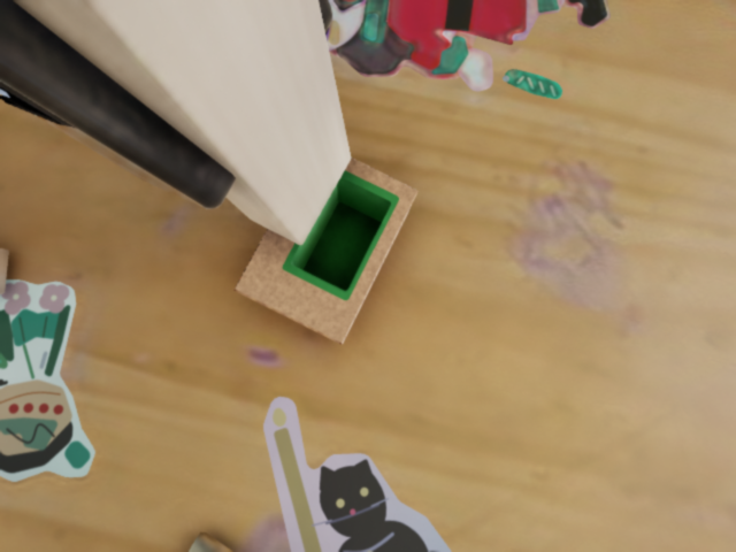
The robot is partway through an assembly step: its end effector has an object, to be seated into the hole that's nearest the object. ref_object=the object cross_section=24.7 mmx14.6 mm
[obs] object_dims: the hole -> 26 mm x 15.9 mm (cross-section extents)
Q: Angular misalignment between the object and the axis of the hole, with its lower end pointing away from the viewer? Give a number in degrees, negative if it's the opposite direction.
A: -3

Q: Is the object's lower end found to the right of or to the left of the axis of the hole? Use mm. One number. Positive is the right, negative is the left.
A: -7

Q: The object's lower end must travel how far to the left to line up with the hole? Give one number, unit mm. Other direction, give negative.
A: -7

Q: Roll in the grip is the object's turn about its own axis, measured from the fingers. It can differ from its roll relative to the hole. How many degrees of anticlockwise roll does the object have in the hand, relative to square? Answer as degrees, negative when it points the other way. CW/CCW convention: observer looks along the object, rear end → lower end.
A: -1

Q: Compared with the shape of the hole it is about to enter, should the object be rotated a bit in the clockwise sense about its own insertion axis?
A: No

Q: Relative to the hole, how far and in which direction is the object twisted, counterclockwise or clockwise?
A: It's twisted 2° clockwise.

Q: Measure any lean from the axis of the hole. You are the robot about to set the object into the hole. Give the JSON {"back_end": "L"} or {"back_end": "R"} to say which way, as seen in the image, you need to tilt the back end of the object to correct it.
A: {"back_end": "R"}

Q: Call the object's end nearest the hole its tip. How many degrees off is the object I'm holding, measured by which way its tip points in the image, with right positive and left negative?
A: 5°

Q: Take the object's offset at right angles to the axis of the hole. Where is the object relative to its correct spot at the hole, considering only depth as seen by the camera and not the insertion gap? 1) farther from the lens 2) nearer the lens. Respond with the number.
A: 1

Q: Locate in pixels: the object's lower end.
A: (301, 188)

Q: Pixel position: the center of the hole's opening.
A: (341, 232)

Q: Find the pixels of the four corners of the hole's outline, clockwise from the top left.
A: (336, 175), (392, 202), (346, 292), (289, 263)

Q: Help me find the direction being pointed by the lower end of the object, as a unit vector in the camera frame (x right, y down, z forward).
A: [0.05, 0.16, 0.99]

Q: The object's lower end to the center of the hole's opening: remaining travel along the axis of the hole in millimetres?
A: Unclear when looking along the axis: about 3 to 15 mm. A side view would settle it.

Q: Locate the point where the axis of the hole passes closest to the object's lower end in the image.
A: (341, 224)

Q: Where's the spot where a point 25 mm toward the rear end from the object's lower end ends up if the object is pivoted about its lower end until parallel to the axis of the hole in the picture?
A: (285, 142)

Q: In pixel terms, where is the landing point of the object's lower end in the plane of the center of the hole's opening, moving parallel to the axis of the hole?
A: (304, 198)
